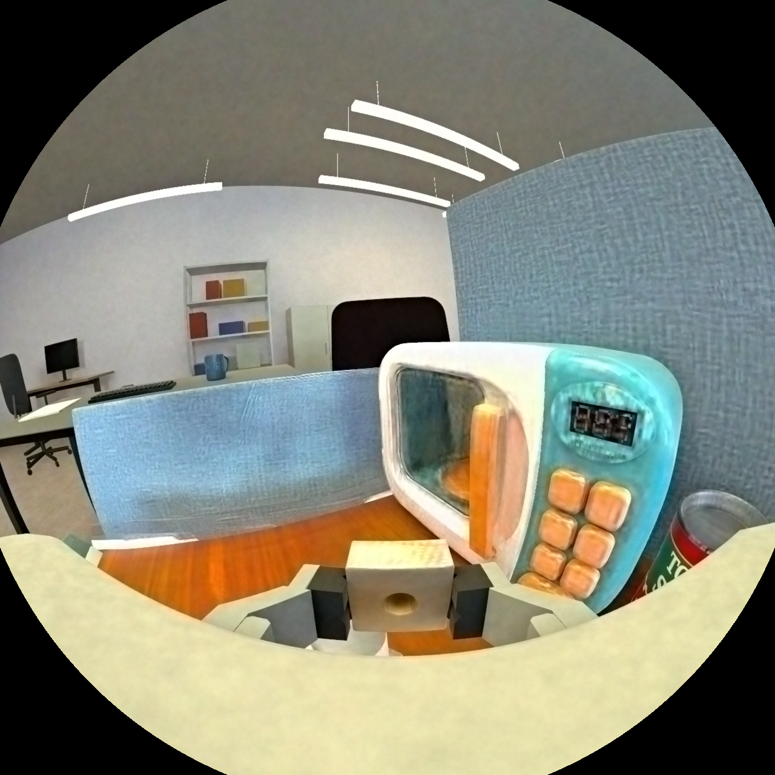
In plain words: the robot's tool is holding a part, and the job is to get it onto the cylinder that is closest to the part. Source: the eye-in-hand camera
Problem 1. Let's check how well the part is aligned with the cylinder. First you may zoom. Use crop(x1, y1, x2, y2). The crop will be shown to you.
crop(250, 455, 570, 775)
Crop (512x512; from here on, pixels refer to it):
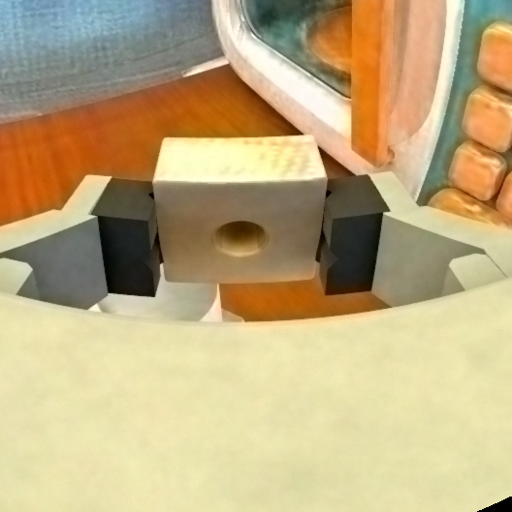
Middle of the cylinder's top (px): (155, 285)
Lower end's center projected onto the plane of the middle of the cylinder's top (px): (240, 289)
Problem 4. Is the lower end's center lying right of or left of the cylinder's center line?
Right
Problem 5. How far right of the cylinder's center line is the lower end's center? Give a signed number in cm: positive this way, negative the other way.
1.9
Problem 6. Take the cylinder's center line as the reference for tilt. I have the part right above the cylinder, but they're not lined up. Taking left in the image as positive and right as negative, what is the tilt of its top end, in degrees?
-3°
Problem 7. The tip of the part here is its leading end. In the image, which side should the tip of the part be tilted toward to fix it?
Right
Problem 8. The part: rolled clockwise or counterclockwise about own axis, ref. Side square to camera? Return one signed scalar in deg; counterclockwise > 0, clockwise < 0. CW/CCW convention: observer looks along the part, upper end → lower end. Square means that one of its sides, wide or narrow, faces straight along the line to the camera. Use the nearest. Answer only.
1
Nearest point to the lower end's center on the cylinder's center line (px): (147, 255)
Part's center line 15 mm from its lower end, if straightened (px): (237, 219)
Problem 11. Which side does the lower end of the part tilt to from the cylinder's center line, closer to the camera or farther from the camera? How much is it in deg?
8° closer
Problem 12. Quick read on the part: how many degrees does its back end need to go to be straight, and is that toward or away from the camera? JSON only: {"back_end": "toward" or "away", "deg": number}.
{"back_end": "toward", "deg": 8}
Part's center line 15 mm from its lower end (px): (239, 212)
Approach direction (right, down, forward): [0.05, 0.98, 0.20]
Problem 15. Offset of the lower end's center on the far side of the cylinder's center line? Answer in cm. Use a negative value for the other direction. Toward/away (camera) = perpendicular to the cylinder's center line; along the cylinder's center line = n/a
-0.4
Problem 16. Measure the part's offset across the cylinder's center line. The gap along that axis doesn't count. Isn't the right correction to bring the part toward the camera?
No
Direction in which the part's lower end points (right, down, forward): [0.02, 1.00, 0.06]
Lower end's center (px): (239, 259)
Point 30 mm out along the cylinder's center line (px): (135, 211)
